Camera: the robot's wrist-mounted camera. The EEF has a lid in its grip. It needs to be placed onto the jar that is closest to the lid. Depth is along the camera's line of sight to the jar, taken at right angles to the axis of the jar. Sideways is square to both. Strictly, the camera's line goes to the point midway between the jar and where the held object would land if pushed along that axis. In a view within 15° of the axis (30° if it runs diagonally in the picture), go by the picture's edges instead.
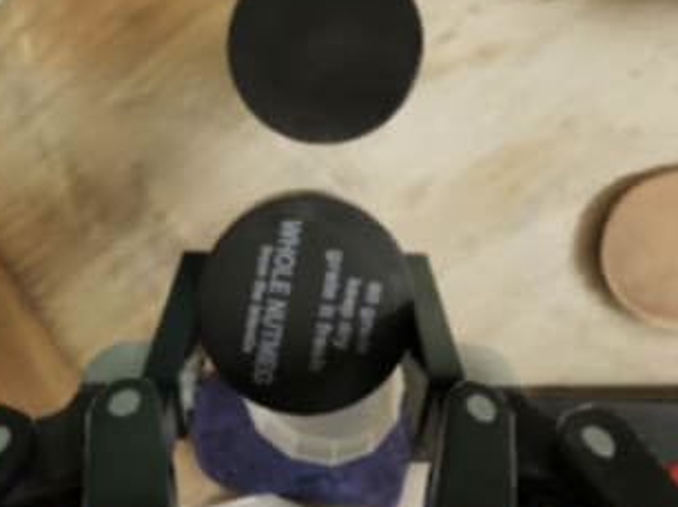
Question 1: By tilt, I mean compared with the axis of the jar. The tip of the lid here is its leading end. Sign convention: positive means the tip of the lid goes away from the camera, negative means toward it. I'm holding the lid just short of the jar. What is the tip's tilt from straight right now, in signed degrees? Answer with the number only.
6

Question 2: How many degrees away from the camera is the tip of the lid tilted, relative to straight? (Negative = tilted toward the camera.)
6°

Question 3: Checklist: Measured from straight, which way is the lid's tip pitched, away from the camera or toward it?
The tip is pitched 6° away from the camera.

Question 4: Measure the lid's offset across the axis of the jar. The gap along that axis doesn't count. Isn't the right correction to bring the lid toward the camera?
No

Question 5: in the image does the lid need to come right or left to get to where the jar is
right

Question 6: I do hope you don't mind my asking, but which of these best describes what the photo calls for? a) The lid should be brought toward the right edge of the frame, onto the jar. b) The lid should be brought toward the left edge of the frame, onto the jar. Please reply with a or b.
a

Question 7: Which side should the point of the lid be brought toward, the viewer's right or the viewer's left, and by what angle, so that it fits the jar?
The viewer's right, 10°

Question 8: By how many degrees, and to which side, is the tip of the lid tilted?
10° to the left
